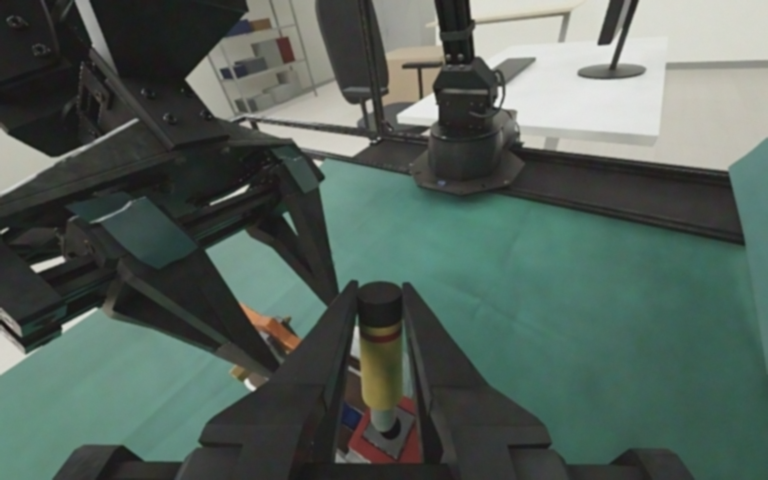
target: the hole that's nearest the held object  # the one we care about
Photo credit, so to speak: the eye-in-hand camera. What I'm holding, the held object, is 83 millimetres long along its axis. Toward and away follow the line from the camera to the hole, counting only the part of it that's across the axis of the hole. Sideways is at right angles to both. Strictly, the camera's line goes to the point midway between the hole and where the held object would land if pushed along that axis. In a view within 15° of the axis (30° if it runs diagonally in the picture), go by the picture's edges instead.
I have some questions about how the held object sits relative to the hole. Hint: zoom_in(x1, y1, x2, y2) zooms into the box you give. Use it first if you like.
zoom_in(290, 300, 470, 480)
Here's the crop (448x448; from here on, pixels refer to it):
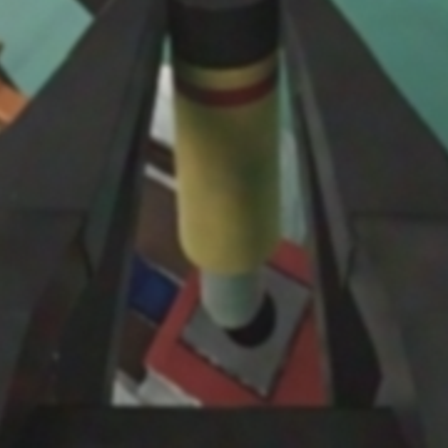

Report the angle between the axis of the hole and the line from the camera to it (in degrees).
17°

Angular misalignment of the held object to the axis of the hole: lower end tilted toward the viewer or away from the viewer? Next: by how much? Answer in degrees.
Toward, 18°

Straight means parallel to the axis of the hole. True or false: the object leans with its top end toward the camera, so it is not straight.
False

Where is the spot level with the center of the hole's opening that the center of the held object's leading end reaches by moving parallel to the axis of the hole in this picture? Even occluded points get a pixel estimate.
(251, 346)

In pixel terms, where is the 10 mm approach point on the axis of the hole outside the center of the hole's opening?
(244, 302)

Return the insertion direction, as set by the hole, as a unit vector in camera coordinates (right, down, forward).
[0.14, 0.75, 0.64]

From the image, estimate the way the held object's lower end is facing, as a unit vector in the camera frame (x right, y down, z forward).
[0.02, 0.95, 0.31]

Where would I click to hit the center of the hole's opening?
(249, 315)

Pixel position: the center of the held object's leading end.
(233, 303)

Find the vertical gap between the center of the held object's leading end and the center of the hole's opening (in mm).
32.8 mm

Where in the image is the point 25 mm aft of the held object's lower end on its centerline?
(230, 217)

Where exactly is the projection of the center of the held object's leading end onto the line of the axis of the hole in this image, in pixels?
(231, 269)

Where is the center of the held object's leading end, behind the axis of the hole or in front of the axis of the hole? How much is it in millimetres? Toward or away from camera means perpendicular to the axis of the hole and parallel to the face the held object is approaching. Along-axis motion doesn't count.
In front, 6.5 mm
